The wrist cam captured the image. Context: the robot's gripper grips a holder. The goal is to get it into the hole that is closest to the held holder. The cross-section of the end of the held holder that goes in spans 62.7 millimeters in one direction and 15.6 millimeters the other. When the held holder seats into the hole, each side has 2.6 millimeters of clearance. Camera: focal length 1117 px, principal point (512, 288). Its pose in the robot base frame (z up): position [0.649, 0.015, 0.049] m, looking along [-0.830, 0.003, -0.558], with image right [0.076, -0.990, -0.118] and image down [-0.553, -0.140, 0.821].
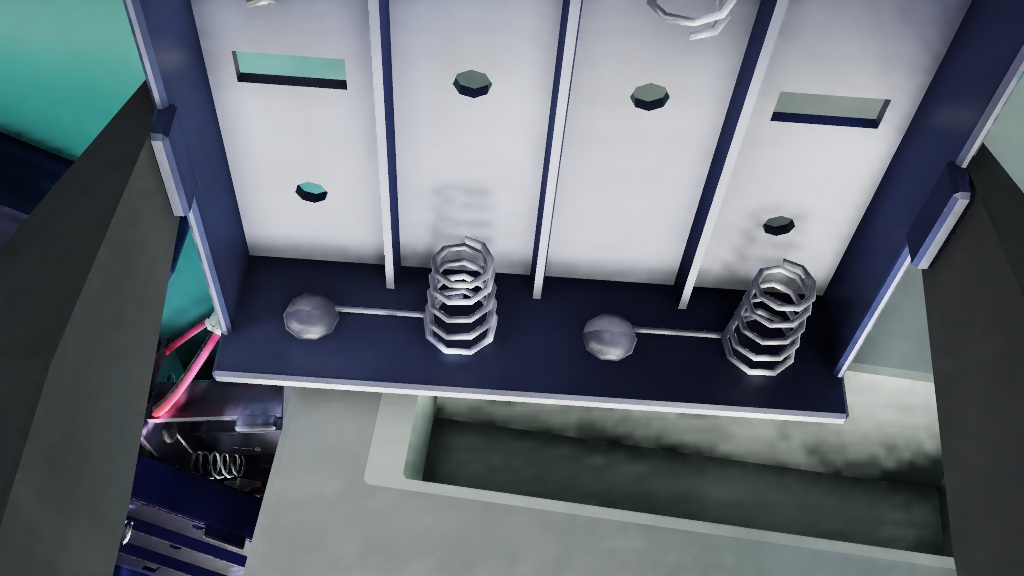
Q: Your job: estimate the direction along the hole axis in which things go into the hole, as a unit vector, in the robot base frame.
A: [-1.00, -0.01, 0.00]
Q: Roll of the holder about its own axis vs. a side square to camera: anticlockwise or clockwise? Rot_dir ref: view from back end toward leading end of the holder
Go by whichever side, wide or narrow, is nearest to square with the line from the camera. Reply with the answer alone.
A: Anticlockwise
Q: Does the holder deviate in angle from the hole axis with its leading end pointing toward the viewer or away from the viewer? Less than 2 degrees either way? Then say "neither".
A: neither
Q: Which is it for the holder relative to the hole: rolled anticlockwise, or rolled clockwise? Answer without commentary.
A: Anticlockwise
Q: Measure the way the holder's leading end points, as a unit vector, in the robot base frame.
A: [-1.00, -0.02, 0.01]
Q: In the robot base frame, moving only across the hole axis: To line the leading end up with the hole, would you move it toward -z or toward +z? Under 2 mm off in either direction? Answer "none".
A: +z
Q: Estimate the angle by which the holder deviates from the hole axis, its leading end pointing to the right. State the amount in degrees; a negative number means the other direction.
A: 0.6
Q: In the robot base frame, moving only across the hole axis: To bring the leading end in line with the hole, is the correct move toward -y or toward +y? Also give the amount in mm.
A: 22 mm -y
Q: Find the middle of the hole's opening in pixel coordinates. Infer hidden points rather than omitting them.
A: (726, 435)
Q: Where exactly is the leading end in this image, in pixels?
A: (533, 340)
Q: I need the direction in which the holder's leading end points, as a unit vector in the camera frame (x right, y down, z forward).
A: [-0.06, 0.57, 0.82]
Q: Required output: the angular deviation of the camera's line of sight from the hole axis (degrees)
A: 29.9
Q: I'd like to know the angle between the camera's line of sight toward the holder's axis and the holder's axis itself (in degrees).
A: 32.1
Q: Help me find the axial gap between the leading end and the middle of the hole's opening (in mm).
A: 10
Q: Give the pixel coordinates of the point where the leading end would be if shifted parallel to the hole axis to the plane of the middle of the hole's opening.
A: (526, 386)
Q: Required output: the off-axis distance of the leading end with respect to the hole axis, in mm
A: 22
